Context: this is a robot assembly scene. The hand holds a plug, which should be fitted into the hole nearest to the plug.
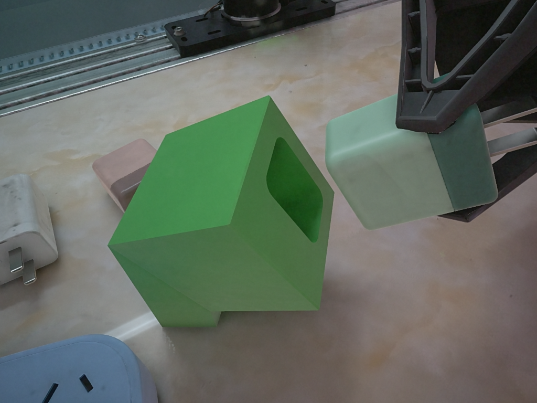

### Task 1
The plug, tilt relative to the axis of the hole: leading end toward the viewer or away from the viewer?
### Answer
Toward
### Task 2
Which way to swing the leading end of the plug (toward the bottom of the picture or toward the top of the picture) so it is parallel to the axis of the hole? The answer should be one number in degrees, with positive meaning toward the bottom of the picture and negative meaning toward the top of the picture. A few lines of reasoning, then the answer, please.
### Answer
Leading end at (345, 179)
50 mm back along its center line: (497, 131)
If it were straight, that would be at (502, 146)
The difference has a component of 15.3 px toward the top of the picture
At about 3.26 px/mm, that's 15.3 / 3.26 = 4.7 mm
Its tail end leans asin(4.7 / 50) = 5° that way, so its leading end points toward the bottom of the picture
=> -5
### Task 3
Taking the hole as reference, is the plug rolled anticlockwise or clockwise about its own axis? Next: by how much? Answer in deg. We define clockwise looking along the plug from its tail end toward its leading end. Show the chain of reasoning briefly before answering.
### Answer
Across its leading end, its midline runs from (322, 141) to (364, 210)
Matched to the hole, that would run from (322, 142) to (364, 209)
So it's rolled about 2° clockwise
=> 2° clockwise
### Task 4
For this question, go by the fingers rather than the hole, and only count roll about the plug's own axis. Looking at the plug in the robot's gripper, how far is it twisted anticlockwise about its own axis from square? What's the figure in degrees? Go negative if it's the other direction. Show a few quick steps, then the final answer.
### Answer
Across its leading end, its midline runs from (322, 141) to (364, 210)
Square in the fingers, that would run from (322, 141) to (364, 210)
So it's rolled about 0°
=> 0
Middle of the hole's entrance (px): (298, 191)
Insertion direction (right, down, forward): [-0.83, 0.17, 0.53]
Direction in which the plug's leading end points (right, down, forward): [-0.85, 0.27, 0.46]
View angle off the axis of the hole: 63°
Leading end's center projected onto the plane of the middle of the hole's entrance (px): (299, 188)
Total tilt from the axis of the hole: 7°
